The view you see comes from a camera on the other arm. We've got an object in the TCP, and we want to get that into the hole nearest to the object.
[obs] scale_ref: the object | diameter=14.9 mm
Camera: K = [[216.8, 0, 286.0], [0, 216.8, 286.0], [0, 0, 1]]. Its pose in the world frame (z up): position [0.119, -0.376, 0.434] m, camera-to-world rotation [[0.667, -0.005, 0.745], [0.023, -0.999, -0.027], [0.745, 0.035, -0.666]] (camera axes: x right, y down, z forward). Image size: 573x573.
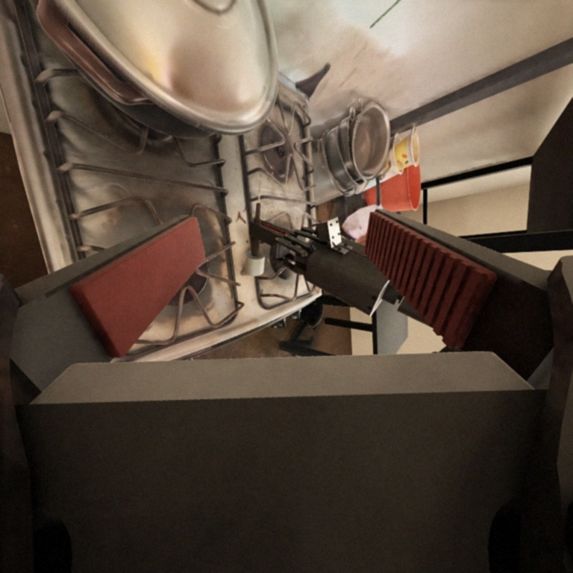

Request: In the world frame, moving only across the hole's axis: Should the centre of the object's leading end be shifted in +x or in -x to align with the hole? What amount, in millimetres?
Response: Can't tell exactly from this view: probably between 0.0 mm and 10.0 mm +x. I'd look again from closer, or from another side.
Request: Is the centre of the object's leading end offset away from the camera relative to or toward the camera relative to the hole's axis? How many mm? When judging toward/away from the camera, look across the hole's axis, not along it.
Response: Hard to tell from this view: somewhere between 13.0 mm toward and 3.0 mm away. A closer look or another angle would help.
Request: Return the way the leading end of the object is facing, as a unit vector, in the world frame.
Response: [0.35, -0.80, -0.49]
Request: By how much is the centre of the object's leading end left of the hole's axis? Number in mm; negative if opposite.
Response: 0.1
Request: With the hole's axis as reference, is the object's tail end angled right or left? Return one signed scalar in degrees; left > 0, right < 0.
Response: -1
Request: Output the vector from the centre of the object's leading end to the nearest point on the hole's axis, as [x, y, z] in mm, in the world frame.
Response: [1.5, 1.6, -1.5]
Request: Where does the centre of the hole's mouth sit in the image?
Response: [255, 254]
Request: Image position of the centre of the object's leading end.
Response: [255, 255]
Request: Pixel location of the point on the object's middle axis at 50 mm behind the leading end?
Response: [256, 229]
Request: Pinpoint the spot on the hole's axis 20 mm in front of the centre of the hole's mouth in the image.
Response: [255, 244]
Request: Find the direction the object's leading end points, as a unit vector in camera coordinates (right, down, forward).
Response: [-0.15, 0.78, 0.61]
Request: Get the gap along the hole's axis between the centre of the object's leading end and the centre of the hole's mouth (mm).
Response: 0.3 mm
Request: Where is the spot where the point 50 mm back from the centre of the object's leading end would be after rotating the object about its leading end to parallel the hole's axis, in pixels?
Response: [256, 229]
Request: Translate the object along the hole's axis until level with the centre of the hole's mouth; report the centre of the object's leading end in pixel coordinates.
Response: [255, 255]
